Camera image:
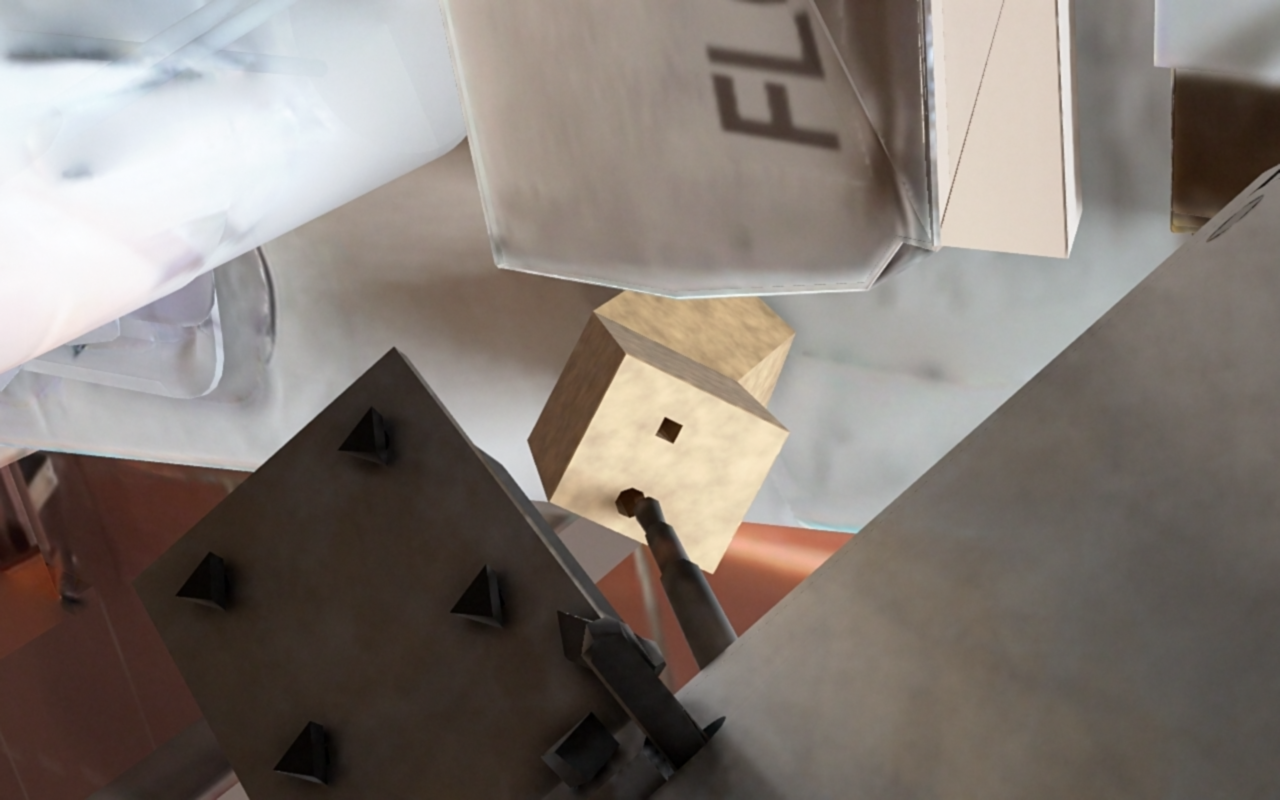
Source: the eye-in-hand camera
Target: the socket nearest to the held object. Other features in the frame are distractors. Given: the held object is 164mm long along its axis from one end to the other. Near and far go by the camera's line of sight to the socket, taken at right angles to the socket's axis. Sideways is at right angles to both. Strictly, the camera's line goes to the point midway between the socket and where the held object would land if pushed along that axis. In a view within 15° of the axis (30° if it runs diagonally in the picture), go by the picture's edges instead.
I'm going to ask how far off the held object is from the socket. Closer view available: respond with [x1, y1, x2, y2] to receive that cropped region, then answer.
[600, 470, 700, 570]
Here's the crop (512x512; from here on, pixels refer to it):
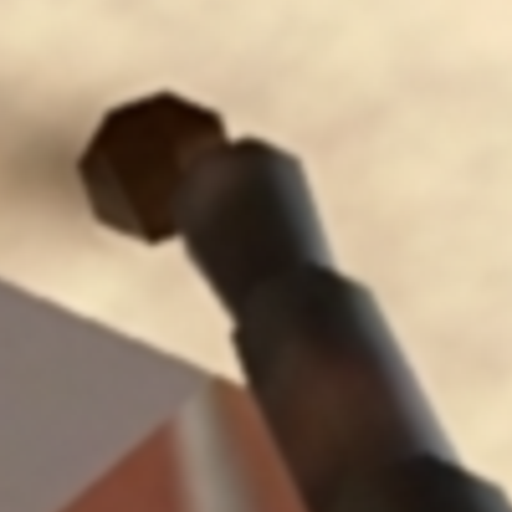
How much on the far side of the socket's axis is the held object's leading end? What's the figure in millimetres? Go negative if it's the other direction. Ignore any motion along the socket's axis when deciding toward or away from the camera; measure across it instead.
1.7
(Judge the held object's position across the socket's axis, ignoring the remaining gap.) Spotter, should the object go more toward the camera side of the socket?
Yes
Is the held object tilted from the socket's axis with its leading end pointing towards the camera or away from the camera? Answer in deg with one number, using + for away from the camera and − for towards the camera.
2
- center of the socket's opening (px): (158,168)
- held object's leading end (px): (239,199)
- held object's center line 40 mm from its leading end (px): (386,496)
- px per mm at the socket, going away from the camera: 19.8
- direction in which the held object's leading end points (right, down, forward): [-0.15, -0.23, 0.96]
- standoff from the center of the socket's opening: 4.2 mm
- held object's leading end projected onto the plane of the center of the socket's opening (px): (223,170)
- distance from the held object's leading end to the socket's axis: 3.1 mm
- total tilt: 2 degrees
